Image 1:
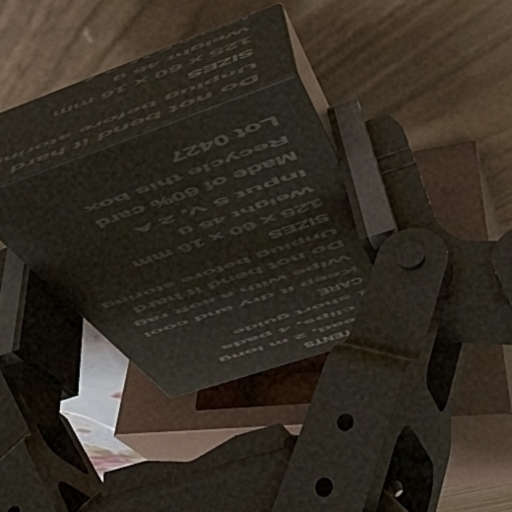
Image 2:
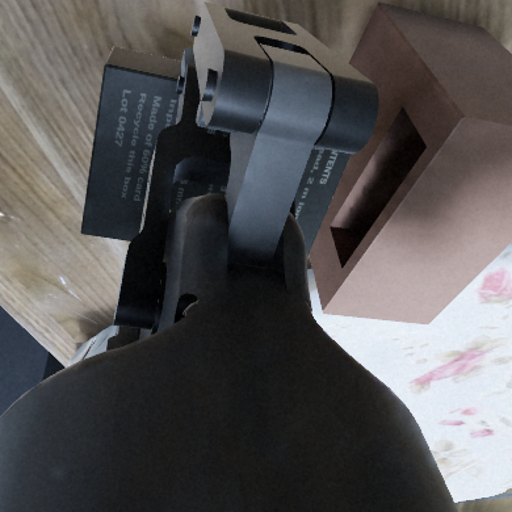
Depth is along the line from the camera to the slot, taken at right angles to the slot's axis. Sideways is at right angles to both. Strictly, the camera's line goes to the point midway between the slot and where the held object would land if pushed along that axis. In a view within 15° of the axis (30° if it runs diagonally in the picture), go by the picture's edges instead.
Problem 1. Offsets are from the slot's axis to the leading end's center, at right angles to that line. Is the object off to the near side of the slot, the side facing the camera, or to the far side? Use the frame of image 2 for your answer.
far
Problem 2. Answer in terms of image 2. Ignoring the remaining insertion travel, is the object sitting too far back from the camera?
Yes.
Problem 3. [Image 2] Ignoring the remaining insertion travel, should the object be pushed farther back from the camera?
No.
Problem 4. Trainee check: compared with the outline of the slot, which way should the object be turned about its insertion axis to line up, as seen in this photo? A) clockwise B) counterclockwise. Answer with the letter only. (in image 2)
A
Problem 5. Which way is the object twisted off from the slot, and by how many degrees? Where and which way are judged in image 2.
Counterclockwise, 12°
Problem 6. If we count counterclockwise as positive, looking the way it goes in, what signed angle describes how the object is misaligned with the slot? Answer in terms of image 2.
12°
